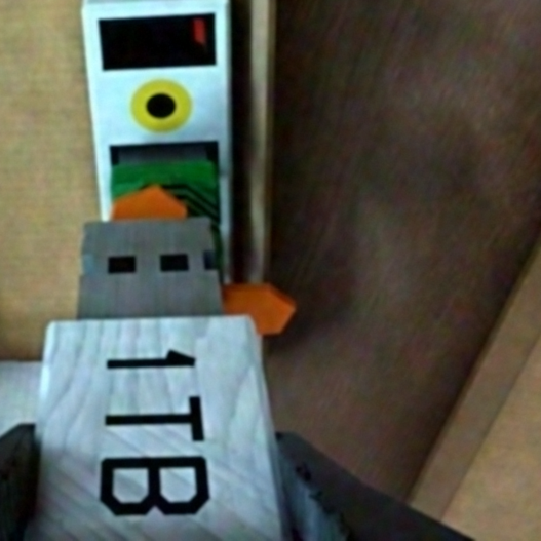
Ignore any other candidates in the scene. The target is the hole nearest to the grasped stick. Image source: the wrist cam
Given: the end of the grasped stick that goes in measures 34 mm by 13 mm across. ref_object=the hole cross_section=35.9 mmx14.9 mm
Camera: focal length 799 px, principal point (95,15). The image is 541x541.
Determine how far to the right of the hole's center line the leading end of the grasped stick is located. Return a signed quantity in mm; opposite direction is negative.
-5

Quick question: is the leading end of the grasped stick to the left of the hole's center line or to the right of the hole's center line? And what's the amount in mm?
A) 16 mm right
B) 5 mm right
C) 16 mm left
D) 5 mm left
D

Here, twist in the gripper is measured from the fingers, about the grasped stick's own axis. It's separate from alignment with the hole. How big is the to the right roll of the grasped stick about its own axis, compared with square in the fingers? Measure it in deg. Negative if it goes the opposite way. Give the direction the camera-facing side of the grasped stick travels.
-1

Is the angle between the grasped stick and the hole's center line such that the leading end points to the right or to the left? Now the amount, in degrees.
1° left

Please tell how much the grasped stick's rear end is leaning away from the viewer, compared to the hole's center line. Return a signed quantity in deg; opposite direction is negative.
+1

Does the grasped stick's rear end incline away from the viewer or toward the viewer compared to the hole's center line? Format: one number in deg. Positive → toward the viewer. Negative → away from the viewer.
-1

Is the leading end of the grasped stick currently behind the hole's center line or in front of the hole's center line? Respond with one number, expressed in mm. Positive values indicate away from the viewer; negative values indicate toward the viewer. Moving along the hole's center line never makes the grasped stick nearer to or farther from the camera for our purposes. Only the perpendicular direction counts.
+12
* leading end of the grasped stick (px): (147,234)
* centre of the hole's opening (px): (157,42)
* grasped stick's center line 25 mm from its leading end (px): (150,304)
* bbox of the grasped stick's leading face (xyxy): [84, 214, 210, 254]
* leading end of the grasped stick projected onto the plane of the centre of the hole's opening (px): (145,72)
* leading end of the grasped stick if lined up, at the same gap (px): (165,197)
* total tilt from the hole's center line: 1°
